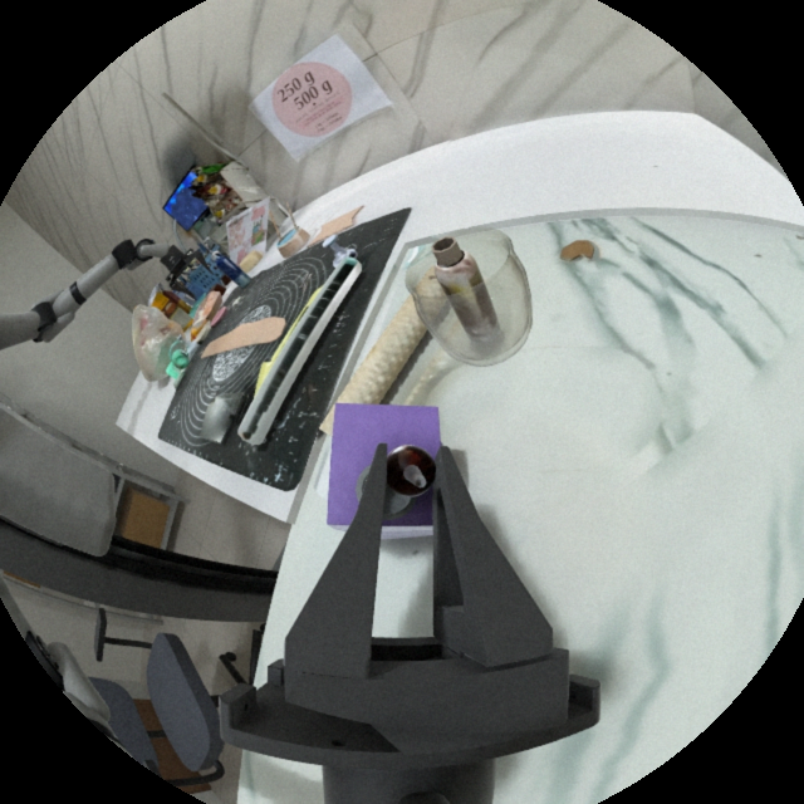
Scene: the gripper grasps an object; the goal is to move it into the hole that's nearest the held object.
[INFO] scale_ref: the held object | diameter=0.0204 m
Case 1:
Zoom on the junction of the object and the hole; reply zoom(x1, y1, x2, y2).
zoom(310, 370, 530, 590)
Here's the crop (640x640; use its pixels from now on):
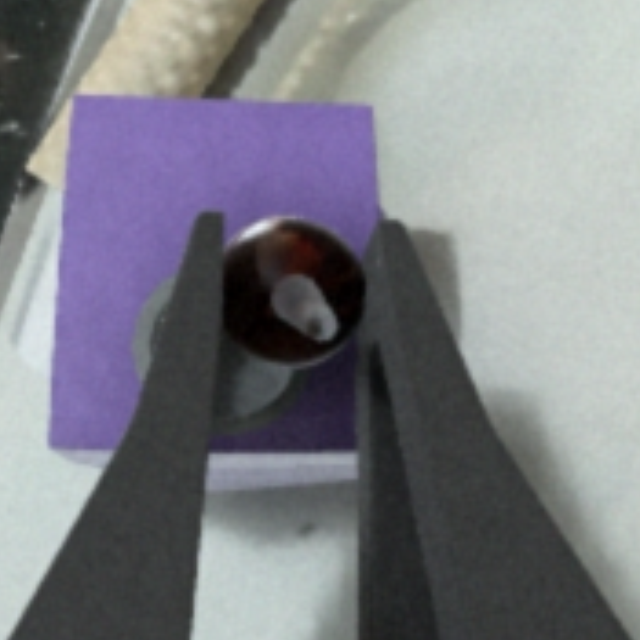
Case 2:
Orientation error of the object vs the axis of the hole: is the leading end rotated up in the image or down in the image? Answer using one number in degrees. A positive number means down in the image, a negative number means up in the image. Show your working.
Leading end at (281, 283)
30 mm back along its center line: (306, 309)
If it were straight, that would be at (311, 216)
The difference has a component of 88.5 px down in the image
At about 8.11 px/mm, that's 88.5 / 8.11 = 10.9 mm
Its rear end leans asin(10.9 / 30) = 21° that way, so its leading end points up in the image
=> -21
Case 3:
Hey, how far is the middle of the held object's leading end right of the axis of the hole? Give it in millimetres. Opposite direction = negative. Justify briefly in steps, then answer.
Leading end at (281, 283), hole at (223, 346)
Gap along the axis ≈ 5.9 mm
Pushed straight in, it lands at (277, 293)
Its miss has a component of 53.3 px right
Scale that way ≈ 6.49 px/mm
Offset = 53.3 / 6.49 = 8.2 mm
=> 8.2
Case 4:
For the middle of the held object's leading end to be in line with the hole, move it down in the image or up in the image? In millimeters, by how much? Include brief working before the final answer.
Leading end at (281, 283), hole at (223, 346)
Gap along the axis ≈ 5.9 mm
Pushed straight in, it lands at (277, 293)
Its miss has a component of 54.0 px up in the image
Scale that way ≈ 6.27 px/mm
Offset = 54.0 / 6.27 = 8.6 mm
=> down, 8.6 mm
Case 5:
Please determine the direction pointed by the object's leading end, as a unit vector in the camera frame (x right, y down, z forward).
[-0.08, 0.11, 0.99]
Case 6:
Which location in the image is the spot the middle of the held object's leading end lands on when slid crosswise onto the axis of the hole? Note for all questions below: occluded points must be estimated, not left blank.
(226, 338)
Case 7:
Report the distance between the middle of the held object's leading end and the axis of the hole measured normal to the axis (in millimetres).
11.9 mm
